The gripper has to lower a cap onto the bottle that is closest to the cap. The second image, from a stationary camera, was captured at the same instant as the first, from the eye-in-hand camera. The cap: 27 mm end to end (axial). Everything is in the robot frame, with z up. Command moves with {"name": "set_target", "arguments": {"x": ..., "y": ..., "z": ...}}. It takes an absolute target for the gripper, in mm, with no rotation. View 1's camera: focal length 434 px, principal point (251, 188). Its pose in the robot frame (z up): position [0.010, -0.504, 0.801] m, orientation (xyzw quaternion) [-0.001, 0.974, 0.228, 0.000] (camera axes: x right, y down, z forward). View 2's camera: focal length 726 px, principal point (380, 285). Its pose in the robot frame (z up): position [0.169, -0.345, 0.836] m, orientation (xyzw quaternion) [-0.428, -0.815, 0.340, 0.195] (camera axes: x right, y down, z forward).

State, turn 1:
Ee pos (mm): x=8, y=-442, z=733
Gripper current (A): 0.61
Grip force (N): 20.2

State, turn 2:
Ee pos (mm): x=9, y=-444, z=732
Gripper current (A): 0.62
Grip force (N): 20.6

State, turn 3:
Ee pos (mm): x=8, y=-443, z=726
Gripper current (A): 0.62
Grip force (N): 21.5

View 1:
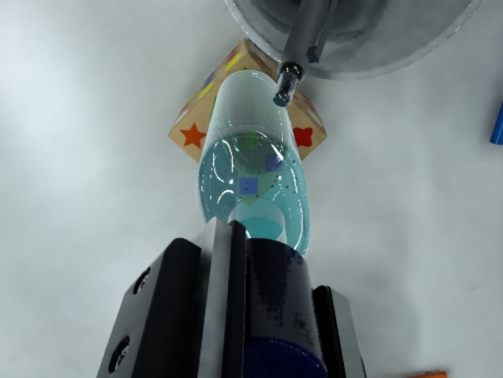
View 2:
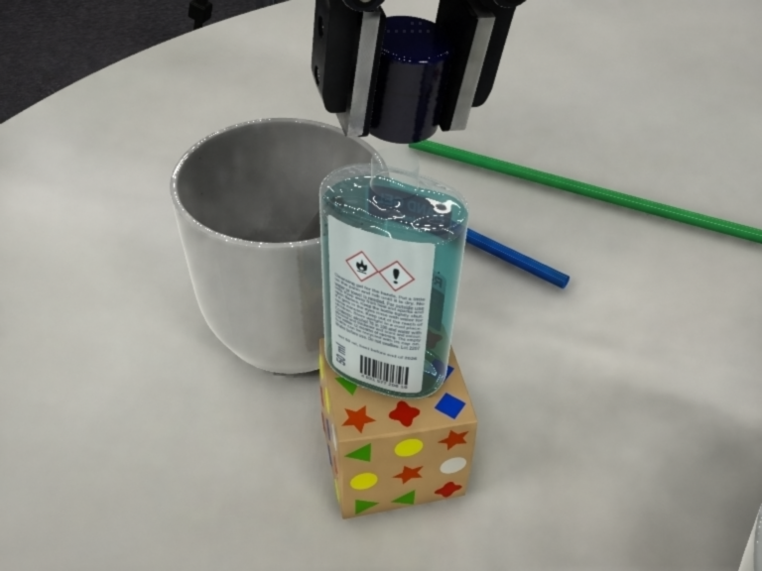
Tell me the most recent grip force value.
21.5 N
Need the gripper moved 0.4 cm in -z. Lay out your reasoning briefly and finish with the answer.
Now at x=8, y=-443, z=726
Move by x=0, y=0, z=-4
x: 8 + 0 = 8
y: -443 + 0 = -443
z: 726 - 4 = 722
Final answer: {"name": "set_target", "arguments": {"x": 8, "y": -443, "z": 722}}
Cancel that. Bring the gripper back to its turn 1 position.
{"name": "set_target", "arguments": {"x": 8, "y": -442, "z": 733}}
